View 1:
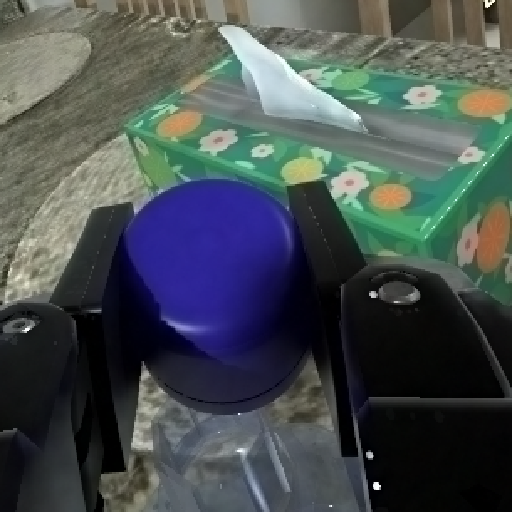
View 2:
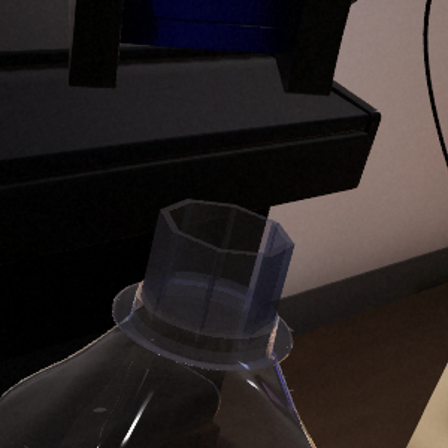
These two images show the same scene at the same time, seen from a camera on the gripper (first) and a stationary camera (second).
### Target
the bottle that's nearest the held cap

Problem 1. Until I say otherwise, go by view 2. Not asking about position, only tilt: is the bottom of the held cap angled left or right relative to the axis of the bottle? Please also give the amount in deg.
11 deg right
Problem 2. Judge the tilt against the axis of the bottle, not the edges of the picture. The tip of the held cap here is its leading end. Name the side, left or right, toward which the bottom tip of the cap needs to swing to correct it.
left
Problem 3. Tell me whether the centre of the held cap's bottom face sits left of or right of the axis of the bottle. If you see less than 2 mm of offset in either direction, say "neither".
left
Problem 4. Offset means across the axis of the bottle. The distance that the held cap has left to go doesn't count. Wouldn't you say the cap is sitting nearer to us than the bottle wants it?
No
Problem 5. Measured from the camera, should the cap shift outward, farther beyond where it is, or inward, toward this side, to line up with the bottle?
Inward
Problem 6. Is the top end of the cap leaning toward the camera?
No
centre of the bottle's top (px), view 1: [207, 426]
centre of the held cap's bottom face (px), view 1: [223, 319]
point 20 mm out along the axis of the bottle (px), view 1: [175, 351]
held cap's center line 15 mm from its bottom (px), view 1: [211, 266]
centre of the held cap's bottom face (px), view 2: [199, 47]
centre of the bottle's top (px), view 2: [227, 226]
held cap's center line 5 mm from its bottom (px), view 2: [200, 17]
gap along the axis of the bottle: 29 mm
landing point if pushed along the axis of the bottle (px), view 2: [162, 207]
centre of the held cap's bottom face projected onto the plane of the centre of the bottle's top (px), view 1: [267, 436]
